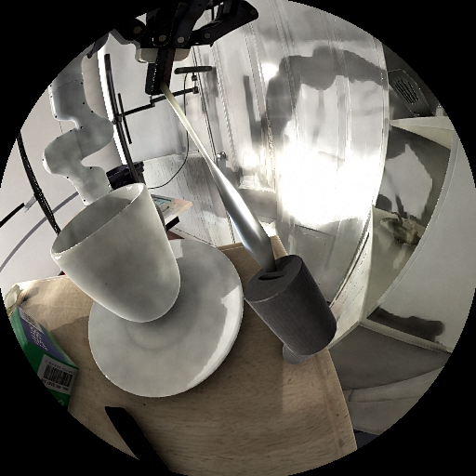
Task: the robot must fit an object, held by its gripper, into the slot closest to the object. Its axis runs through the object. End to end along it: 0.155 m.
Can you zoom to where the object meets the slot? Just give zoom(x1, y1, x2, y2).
zoom(160, 140, 310, 290)
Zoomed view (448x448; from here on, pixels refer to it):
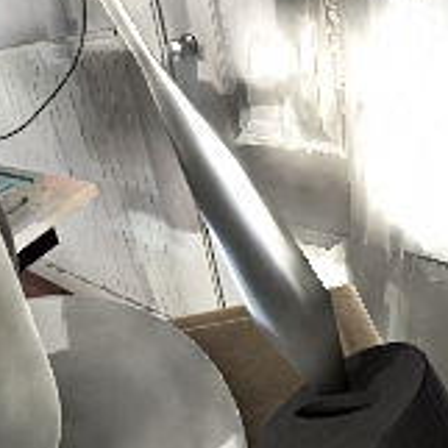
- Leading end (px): (334, 393)
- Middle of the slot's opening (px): (333, 406)
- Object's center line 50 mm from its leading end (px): (182, 121)
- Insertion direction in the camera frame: [0.59, 0.80, 0.13]
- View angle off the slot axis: 65.2°
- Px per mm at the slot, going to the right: 6.2
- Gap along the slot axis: 1.4 mm
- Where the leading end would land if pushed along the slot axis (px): (339, 399)
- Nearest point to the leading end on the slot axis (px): (329, 400)
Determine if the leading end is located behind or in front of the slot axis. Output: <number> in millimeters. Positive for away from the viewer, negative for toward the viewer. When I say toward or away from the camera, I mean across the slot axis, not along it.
1.0
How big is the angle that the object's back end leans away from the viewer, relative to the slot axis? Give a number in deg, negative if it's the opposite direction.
4.4
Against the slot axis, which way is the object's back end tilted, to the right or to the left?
Right
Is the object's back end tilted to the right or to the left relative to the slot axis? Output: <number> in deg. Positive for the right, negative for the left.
6.7
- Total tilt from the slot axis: 8.0°
